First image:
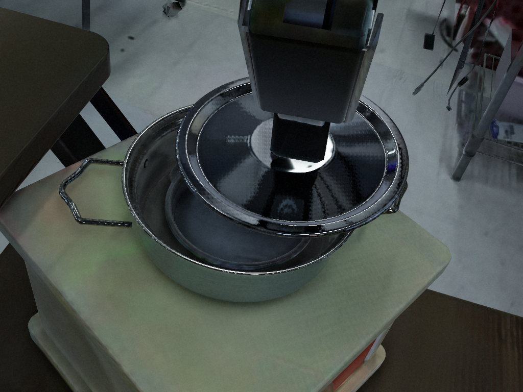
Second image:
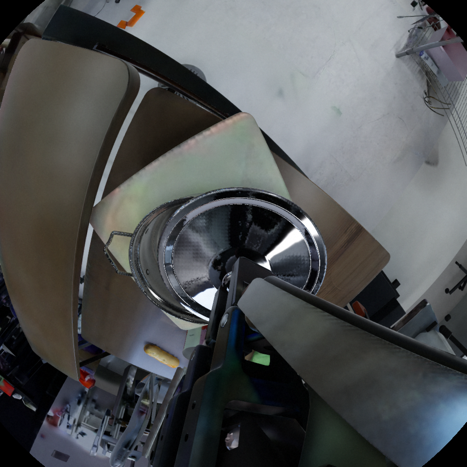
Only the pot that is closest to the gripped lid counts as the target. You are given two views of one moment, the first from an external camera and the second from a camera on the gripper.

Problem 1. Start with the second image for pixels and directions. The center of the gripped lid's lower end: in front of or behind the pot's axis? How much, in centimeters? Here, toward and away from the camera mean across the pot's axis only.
In front, 0.93 cm
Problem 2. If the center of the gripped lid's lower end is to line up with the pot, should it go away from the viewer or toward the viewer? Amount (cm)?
Away, 0.93 cm
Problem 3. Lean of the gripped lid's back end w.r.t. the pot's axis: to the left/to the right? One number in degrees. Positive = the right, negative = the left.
-5
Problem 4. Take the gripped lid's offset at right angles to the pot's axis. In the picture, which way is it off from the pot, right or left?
right
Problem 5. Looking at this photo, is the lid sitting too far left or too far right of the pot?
It's sitting too far right.
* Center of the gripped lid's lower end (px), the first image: x=291, y=149
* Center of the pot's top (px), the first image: x=245, y=175
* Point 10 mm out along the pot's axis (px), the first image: x=248, y=157
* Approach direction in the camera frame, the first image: [-0.14, 0.68, 0.72]
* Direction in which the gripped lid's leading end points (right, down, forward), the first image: [-0.06, 0.67, 0.74]
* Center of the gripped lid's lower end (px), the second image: x=240, y=271
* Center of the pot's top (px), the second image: x=203, y=275
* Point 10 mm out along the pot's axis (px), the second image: x=201, y=286
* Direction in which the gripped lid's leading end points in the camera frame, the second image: [0.09, -0.45, 0.89]
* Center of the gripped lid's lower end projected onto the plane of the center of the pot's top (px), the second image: x=240, y=266
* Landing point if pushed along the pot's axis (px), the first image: x=289, y=157
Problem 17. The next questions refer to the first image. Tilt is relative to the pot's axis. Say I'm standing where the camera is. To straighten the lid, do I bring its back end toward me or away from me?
Away
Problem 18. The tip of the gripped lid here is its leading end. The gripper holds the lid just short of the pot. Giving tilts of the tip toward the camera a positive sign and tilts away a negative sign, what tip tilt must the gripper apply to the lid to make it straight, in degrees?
+2°
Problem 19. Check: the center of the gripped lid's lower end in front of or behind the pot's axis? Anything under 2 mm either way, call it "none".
Behind
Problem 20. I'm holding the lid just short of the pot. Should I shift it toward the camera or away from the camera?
I should shift it toward the camera.
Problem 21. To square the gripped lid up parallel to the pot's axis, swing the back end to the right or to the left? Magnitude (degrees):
Right, 4°
